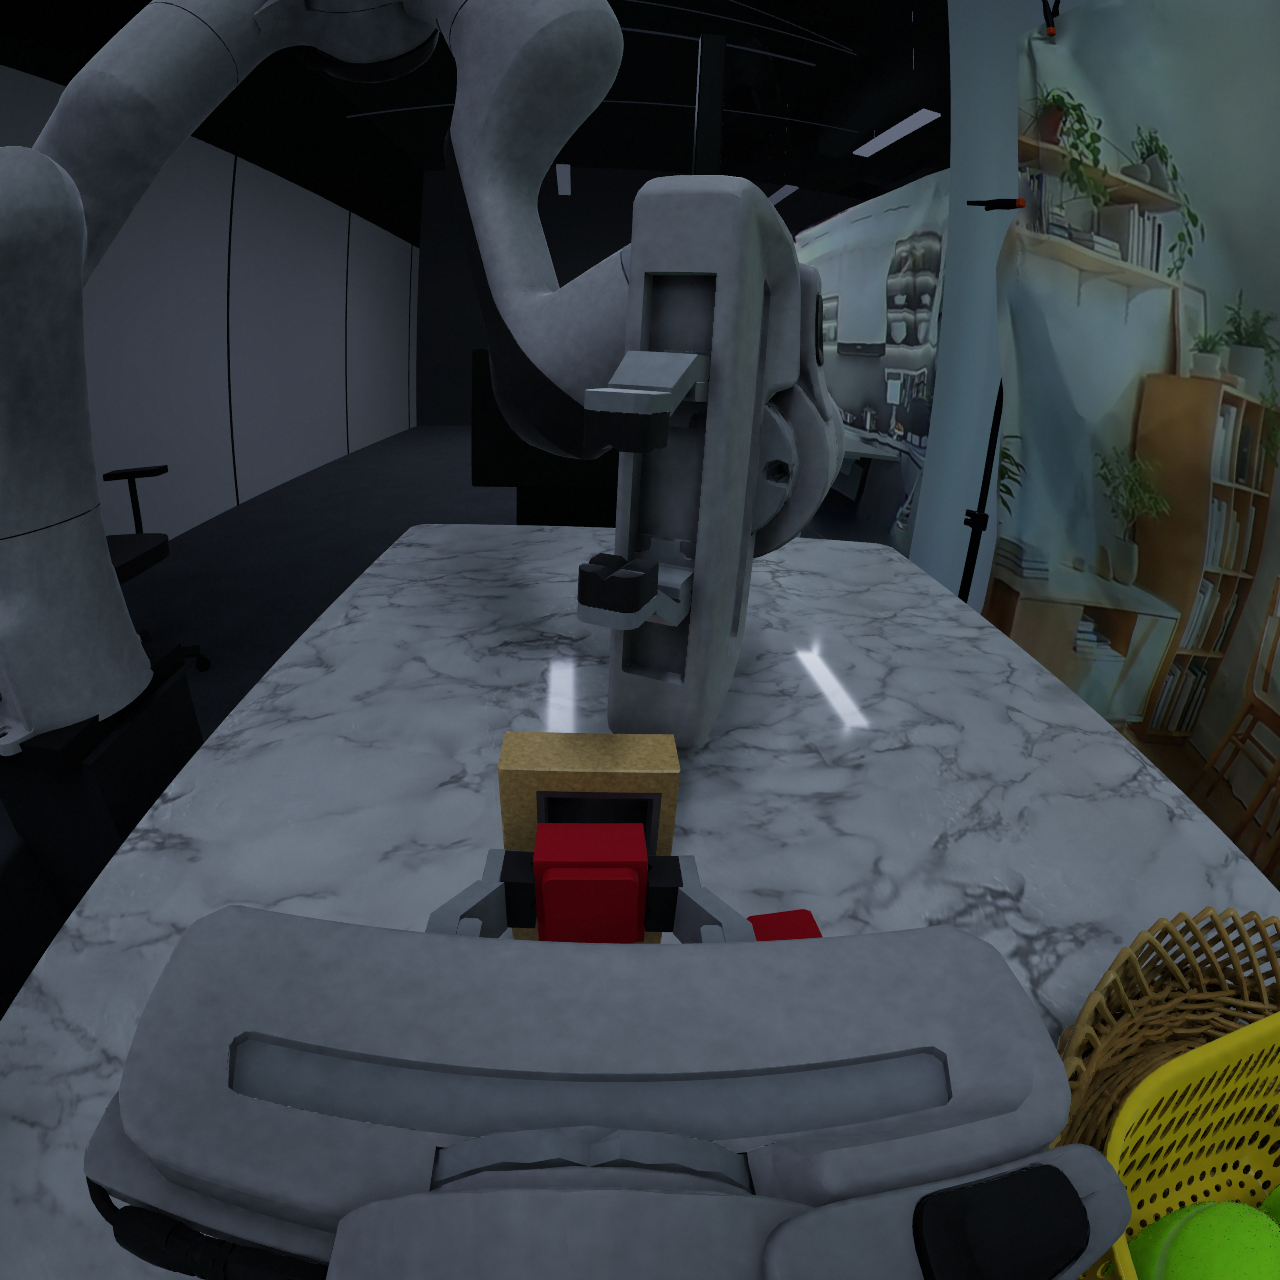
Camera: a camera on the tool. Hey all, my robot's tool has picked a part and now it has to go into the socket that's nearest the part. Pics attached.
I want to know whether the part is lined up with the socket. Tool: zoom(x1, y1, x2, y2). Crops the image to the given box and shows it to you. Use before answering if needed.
zoom(490, 750, 690, 950)
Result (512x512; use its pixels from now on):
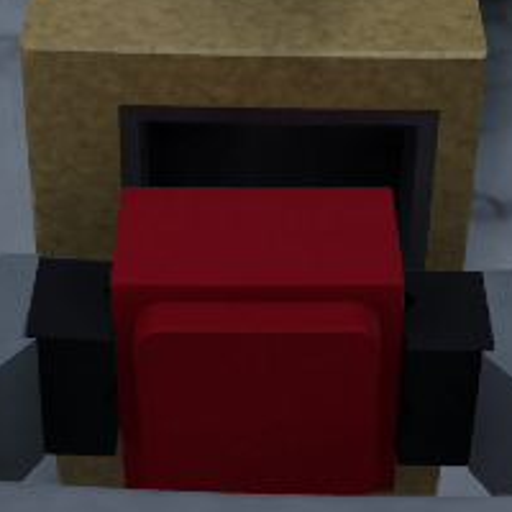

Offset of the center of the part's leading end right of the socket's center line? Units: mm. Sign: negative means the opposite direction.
-2.4

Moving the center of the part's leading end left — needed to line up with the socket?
no

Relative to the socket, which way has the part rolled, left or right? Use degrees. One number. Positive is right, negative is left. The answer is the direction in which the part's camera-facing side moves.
-1.0

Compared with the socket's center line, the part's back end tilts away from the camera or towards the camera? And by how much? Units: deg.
towards, 6.1°

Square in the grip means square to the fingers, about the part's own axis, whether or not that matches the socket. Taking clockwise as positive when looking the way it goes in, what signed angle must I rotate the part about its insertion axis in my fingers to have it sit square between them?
1.8°

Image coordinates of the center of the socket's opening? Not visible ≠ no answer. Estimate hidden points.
[276, 228]

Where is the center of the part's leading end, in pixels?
[257, 293]

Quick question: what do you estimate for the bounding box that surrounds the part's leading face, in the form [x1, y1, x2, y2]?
[121, 185, 392, 389]

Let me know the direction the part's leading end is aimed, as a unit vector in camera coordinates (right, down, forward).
[-0.07, -0.31, 0.95]

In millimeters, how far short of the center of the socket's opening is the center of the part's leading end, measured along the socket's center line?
12.4 mm

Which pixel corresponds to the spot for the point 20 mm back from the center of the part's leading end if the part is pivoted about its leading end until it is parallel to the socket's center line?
[258, 412]

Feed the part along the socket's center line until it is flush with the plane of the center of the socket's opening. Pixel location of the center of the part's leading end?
[257, 226]
